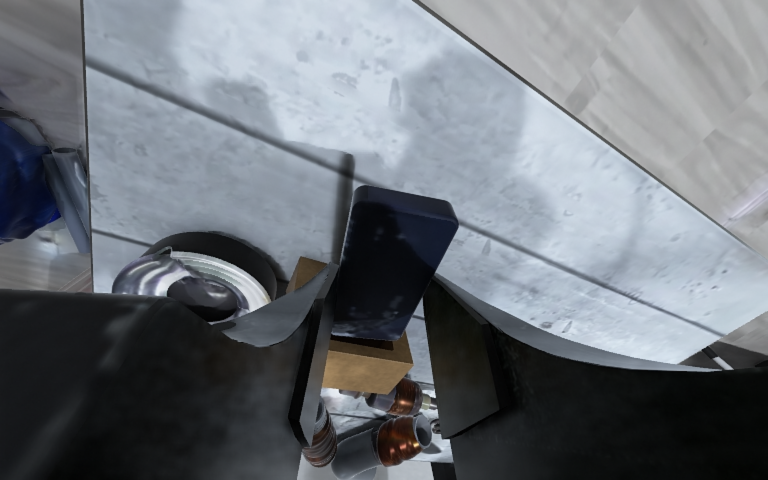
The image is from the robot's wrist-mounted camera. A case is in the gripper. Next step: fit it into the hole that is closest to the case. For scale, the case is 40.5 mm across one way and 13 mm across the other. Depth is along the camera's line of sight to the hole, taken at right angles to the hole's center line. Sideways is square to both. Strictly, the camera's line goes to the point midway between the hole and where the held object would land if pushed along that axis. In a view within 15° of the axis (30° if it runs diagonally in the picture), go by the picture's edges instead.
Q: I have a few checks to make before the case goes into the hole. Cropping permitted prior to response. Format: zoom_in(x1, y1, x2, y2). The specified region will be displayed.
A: zoom_in(270, 160, 540, 430)
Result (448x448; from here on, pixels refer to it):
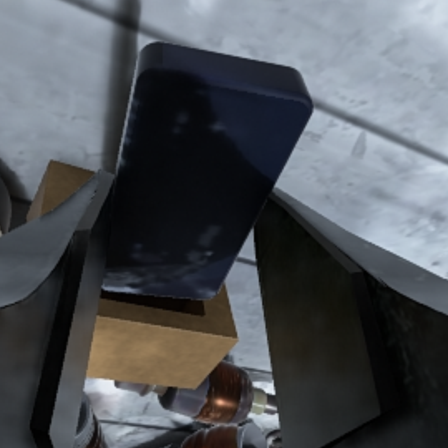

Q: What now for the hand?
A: Swing the case's back end 8.3° right and 13.2° farther from the camera, pivoting on its leading end. Twist it 3.6° counterclockwise, as seen from its back end. Then push it straight in.

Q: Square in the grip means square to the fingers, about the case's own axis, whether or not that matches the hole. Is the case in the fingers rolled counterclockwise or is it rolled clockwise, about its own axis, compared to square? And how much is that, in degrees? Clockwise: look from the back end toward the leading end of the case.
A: counterclockwise, 1.1°
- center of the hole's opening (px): (150,289)
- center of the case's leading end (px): (156,279)
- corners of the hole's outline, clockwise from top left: (93,261), (199,283), (205,317), (91,296)
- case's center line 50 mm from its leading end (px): (191,179)
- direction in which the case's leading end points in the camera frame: [-0.24, 0.75, 0.62]
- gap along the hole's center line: 4.9 mm
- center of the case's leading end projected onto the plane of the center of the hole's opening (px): (150,288)
